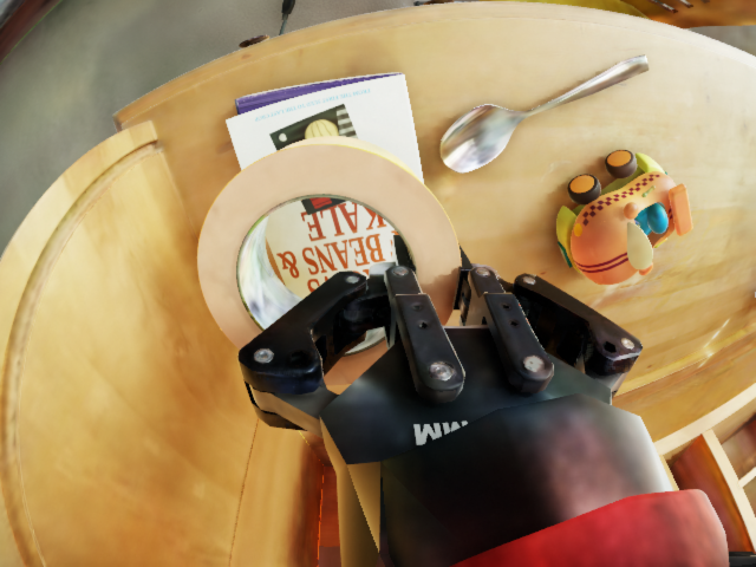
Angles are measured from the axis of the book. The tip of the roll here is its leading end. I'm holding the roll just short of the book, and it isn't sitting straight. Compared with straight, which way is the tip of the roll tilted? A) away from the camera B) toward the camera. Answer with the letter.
A
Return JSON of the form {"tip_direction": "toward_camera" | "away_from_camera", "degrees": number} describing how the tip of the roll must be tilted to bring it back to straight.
{"tip_direction": "toward_camera", "degrees": 5}
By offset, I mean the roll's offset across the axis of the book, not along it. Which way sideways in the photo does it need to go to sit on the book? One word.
right
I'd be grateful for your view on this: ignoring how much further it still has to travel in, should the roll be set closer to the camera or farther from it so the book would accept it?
farther
